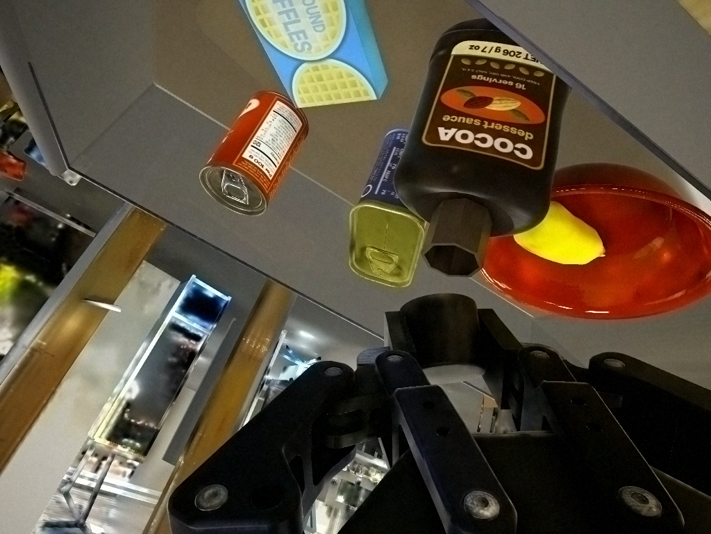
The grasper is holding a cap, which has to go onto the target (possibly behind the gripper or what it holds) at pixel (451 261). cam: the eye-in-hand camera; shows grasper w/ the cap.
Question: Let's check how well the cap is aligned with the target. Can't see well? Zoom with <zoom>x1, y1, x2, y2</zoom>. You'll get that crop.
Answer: <zoom>350, 210, 570, 430</zoom>
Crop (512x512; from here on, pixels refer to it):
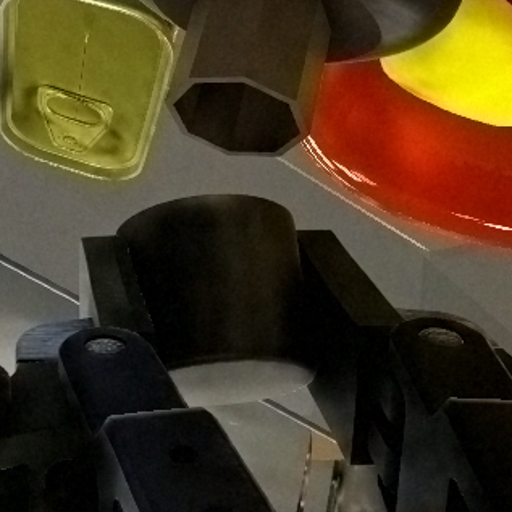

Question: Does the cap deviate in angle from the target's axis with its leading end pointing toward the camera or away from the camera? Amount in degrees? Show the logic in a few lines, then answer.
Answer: If it were straight, the cap would be seen about 64° from end-on
It's seen about 68° from end-on
Its tail end leans 68 - 64 = 4° away from the camera, so its leading end points toward the camera
Answer: toward, 4°

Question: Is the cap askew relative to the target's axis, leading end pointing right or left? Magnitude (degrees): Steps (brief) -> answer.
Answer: Leading end at [202, 230]
20 mm back along its center line: [217, 345]
If it were straight, that would be at [175, 338]
The difference has a component of 42.7 px right
At about 6.38 px/mm, that's 42.7 / 6.38 = 6.7 mm
Its tail end leans asin(6.7 / 20) = 20° that way, so its leading end points left
Answer: left, 20°

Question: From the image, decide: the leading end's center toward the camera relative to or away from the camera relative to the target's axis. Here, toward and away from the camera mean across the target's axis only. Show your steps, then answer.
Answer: Leading end at [202, 230], target at [235, 119]
Gap along the axis ≈ 19.8 mm
Pushed straight on, it lands at [227, 134]
Its miss has a component of 16.9 px away from the camera
Scale that way ≈ 3.04 px/mm
Offset = 16.9 / 3.04 = 5.6 mm
Answer: away

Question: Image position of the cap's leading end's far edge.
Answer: [193, 262]

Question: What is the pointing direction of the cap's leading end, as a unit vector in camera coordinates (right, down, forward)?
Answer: [-0.02, -0.88, 0.48]

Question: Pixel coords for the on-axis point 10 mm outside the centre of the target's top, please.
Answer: [223, 167]

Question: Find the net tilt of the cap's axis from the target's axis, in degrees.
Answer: 20°
